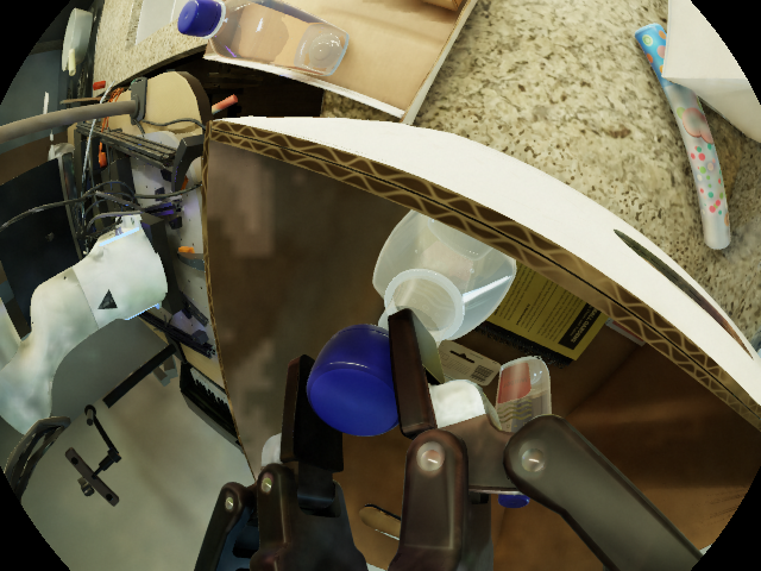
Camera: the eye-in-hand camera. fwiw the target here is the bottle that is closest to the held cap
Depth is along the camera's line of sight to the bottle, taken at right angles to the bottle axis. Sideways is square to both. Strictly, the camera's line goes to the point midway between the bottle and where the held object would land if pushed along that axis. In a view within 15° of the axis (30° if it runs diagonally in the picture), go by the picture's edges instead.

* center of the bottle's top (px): (408, 334)
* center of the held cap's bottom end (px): (368, 362)
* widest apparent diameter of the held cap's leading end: 88 px
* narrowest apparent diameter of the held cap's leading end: 71 px
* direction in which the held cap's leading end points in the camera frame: [0.15, -0.32, 0.93]
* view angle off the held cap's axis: 36 degrees
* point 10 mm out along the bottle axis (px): (398, 352)
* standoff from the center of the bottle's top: 12 mm
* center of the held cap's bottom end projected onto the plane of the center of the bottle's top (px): (382, 341)

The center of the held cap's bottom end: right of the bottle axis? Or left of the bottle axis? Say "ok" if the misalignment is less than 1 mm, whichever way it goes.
left

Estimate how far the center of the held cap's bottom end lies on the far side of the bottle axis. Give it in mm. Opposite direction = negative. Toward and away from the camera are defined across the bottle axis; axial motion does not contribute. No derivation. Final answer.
10

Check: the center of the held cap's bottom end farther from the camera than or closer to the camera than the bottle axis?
farther

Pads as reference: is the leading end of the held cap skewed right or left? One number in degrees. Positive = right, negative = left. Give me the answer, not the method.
0

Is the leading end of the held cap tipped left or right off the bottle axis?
left

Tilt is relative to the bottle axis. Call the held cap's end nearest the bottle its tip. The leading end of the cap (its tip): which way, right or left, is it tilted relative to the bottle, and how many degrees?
Left, 9°

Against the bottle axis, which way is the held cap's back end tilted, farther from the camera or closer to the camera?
closer

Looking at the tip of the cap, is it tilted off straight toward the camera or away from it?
Away
